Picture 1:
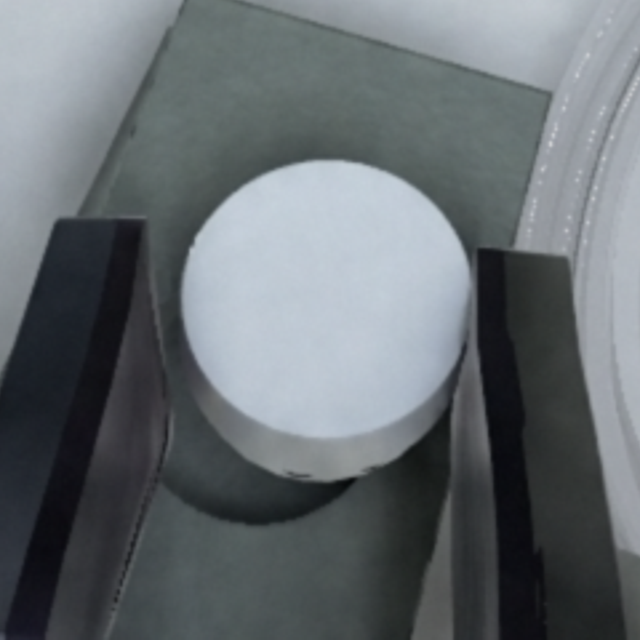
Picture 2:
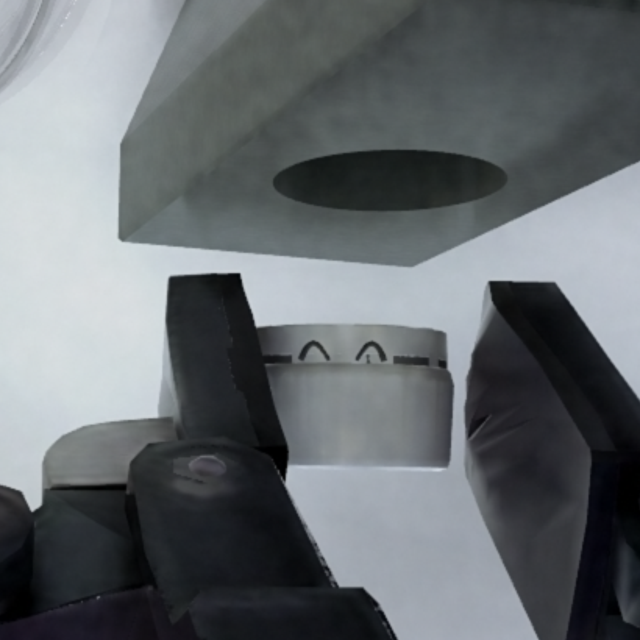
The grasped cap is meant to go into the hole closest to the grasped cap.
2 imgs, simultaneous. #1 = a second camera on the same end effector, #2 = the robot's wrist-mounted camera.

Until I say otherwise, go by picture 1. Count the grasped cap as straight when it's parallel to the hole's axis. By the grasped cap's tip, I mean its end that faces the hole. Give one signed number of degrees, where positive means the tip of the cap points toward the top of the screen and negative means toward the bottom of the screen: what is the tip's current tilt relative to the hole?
-6
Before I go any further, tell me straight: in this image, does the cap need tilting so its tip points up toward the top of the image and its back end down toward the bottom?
Yes
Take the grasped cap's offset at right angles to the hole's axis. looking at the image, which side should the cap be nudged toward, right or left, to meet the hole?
left
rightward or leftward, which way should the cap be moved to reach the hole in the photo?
leftward
